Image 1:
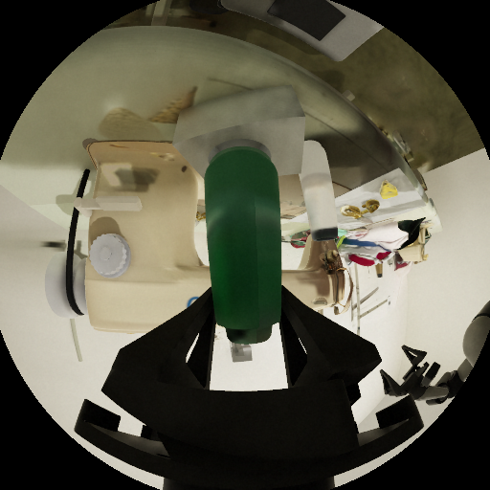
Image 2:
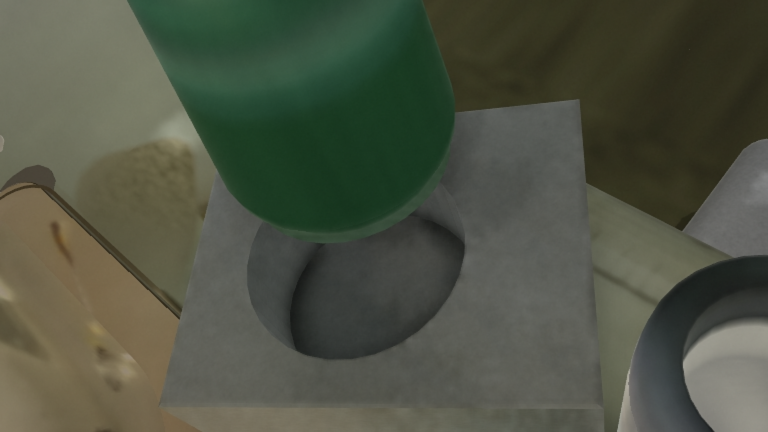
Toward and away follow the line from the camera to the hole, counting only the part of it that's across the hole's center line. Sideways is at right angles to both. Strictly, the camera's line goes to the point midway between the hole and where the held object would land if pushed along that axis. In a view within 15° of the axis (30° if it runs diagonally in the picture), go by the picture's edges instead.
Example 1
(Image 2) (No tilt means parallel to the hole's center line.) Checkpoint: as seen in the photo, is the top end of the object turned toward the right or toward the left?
right

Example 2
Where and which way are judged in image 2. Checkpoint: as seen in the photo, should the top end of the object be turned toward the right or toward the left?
left

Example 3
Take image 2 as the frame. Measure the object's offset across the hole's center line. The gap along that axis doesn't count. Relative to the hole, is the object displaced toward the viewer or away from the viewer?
Away from the viewer

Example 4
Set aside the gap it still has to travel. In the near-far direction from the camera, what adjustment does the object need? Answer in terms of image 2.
Move it nearer the camera.

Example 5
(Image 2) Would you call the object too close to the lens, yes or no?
No

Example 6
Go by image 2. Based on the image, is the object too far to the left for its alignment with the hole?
No

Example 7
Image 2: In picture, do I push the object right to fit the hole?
No

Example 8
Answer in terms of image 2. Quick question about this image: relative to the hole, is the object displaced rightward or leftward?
It's displaced rightward.

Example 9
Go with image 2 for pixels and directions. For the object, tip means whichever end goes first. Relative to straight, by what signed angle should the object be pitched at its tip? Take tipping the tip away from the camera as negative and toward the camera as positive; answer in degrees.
-3.7°

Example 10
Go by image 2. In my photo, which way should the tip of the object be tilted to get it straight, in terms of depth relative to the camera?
Away from the camera
